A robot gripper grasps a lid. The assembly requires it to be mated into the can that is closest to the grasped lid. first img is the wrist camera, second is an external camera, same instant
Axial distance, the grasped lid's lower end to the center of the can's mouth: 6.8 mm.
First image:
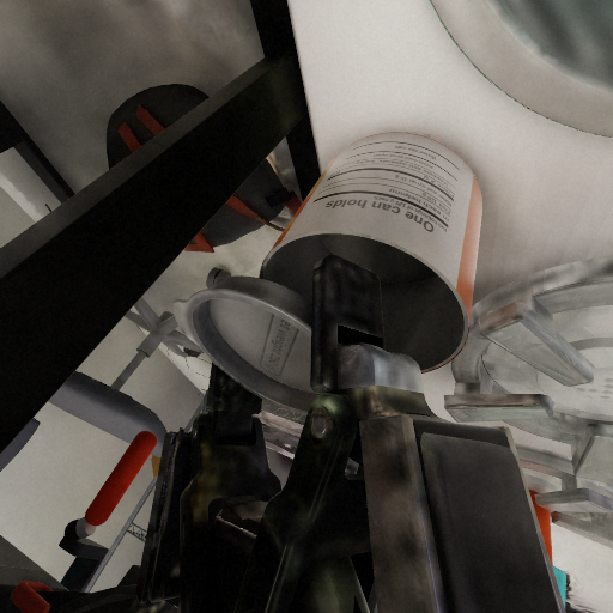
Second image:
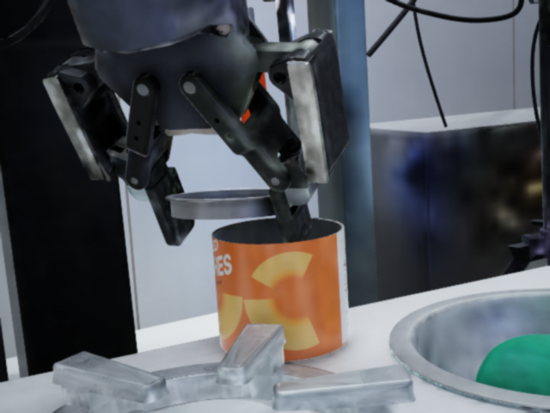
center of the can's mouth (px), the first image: (353, 316)
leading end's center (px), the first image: (279, 341)
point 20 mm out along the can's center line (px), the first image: (332, 370)
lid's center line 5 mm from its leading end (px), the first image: (272, 352)
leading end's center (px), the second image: (231, 212)
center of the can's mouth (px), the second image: (277, 230)
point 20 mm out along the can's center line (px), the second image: (275, 189)
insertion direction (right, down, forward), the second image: [0.06, 0.98, 0.17]
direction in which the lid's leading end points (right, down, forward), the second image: [0.04, 0.99, 0.09]
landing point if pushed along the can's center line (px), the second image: (232, 226)
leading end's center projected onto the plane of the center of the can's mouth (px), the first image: (287, 327)

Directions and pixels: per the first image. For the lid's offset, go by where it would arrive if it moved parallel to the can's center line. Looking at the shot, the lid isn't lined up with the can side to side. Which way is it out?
Left

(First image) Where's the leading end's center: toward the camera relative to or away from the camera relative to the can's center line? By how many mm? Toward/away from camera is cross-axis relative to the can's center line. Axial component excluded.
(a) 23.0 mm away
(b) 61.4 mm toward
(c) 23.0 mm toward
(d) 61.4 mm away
a

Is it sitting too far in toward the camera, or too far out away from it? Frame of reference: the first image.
Too far out away from it

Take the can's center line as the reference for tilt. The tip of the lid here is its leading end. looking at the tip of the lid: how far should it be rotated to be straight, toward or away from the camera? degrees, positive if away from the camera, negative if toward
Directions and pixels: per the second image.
+4.3°
